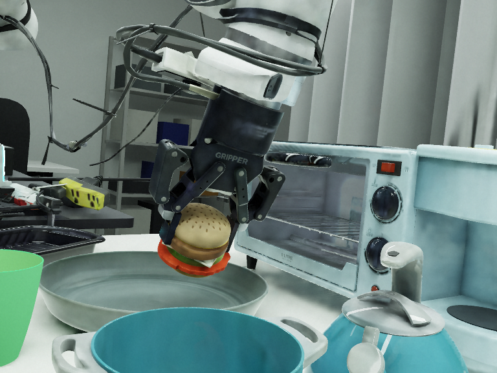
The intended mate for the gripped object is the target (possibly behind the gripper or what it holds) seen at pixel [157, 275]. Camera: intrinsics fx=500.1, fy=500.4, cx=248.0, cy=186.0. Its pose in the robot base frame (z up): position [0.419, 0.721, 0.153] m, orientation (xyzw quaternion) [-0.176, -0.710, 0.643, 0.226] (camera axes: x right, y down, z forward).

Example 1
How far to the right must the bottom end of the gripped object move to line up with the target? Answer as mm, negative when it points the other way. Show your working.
Lower end at (191, 261), target at (157, 275)
Gap along the axis ≈ 19.8 mm
Pushed straight in, it lands at (190, 278)
Its miss has a component of 33.2 px to the right
Scale that way ≈ 0.91 px/mm
Offset = 33.2 / 0.91 = 36.5 mm
=> -36.5

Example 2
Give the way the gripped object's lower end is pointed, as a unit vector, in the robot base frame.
[-0.04, -0.42, -0.91]

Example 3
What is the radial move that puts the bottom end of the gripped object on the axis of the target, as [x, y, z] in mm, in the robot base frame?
[31.2, -19.7, 0.0]

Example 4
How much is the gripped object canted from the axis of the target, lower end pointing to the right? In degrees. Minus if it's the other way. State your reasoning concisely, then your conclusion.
Lower end at (191, 261)
50 mm back along its center line: (202, 224)
If it were straight, that would be at (195, 216)
The difference has a component of 6.8 px to the right
At about 0.92 px/mm, that's 6.8 / 0.92 = 7.4 mm
Its upper end leans asin(7.4 / 50) = 9° that way, so its lower end points to the left
=> -9

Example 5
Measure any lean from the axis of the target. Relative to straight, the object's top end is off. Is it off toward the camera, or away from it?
toward

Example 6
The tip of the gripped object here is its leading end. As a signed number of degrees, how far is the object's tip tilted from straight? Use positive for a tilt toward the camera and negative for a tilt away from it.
-24°
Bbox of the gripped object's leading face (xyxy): [165, 244, 217, 278]
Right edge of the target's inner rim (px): (265, 282)
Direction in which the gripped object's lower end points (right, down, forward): [-0.28, 0.86, 0.44]
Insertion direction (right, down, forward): [-0.09, 0.99, 0.07]
